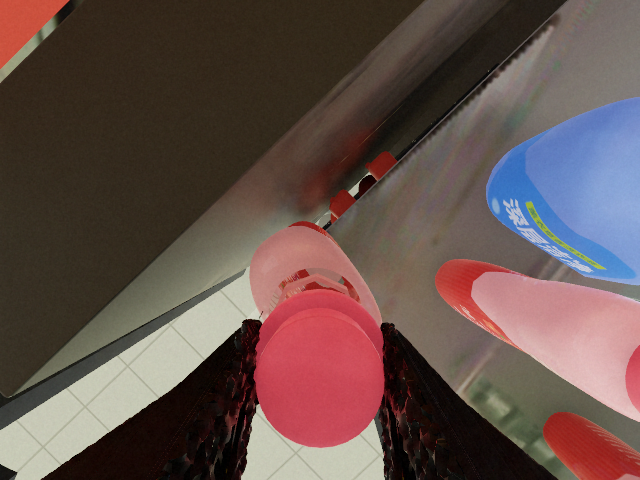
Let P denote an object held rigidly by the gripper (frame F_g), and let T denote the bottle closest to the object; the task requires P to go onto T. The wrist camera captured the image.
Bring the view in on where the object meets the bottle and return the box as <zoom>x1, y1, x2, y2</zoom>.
<zoom>140, 210, 400, 470</zoom>
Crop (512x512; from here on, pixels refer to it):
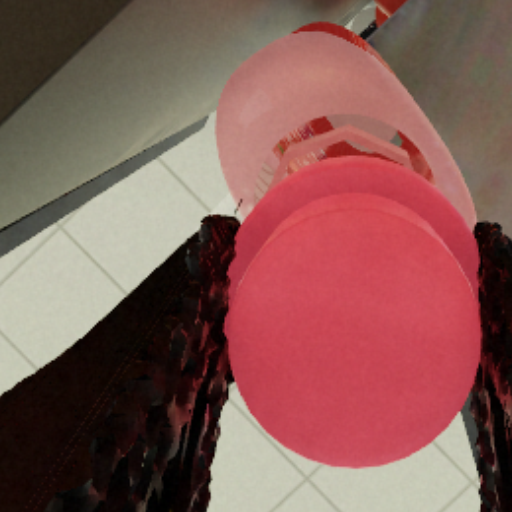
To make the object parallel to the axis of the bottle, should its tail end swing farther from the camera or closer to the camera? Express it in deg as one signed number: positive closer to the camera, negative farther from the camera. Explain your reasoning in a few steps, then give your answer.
Leading end at x=354, y=279
20 mm back along its center line: x=354, y=320
If it were straight, that would be at x=354, y=341
The difference has a component of 20.8 px closer to the camera
At about 8.33 px/mm, that's 20.8 / 8.33 = 2.5 mm
Its tail end leans asin(2.5 / 20) = 7° that way, so its leading end points farther from the camera
Answer: -7
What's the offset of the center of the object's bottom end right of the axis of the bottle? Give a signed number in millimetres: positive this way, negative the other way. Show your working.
Leading end at x=354, y=279, bottle at x=344, y=217
Gap along the axis ≈ 18.3 mm
Pushed straight on, it lands at x=354, y=241
Its miss has a component of 10.6 px right
Scale that way ≈ 5.74 px/mm
Offset = 10.6 / 5.74 = 1.8 mm
Answer: +1.8
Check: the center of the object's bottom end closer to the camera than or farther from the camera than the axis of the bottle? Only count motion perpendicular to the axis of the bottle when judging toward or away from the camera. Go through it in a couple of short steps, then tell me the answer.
Leading end at x=354, y=279, bottle at x=344, y=217
Gap along the axis ≈ 18.3 mm
Pushed straight on, it lands at x=354, y=241
Its miss has a component of 23.8 px farther from the camera
Scale that way ≈ 5.68 px/mm
Offset = 23.8 / 5.68 = 4.2 mm
Answer: farther
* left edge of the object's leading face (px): x=231, y=276
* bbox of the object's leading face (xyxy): [231, 156, 477, 407]
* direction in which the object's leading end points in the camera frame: [0.00, 0.09, 1.00]
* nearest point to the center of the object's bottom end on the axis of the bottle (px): x=342, y=251
